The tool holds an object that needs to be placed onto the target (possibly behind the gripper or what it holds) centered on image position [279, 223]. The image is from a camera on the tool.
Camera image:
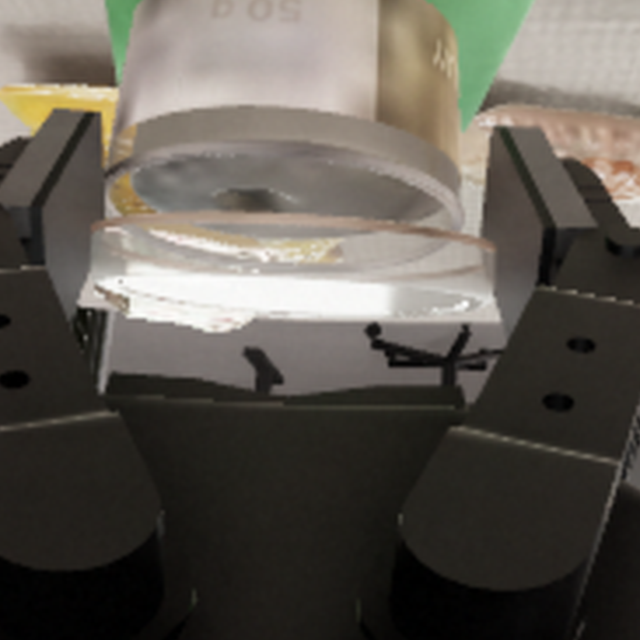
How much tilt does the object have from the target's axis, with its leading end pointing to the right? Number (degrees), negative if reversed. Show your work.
Leading end at x=294, y=249
10 mm back along its center line: x=291, y=314
If it were straight, that would be at x=290, y=312
The difference has a component of 0.9 px to the right
At about 6.69 px/mm, that's 0.9 / 6.69 = 0.1 mm
Its rear end leans asin(0.1 / 10) = 1° that way, so its leading end points to the left
Answer: -1
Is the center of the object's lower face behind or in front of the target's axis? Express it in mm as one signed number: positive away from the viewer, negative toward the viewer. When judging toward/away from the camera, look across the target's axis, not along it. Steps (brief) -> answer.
Leading end at x=294, y=249, target at x=279, y=223
Gap along the axis ≈ 6.0 mm
Pushed straight on, it lands at x=297, y=213
Its miss has a component of 11.7 px toward the viewer
Scale that way ≈ 2.06 px/mm
Offset = 11.7 / 2.06 = 5.7 mm
Answer: -5.7
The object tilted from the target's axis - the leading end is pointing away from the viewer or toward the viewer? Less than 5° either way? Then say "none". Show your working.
If it were straight, the object would be seen about 73° from end-on
It's seen about 82° from end-on
Its rear end leans 82 - 73 = 9° away from the viewer, so its leading end points toward the viewer
Answer: toward
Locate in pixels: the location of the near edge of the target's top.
x=282, y=153
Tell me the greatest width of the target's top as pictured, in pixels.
372 px
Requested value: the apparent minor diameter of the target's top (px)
121 px
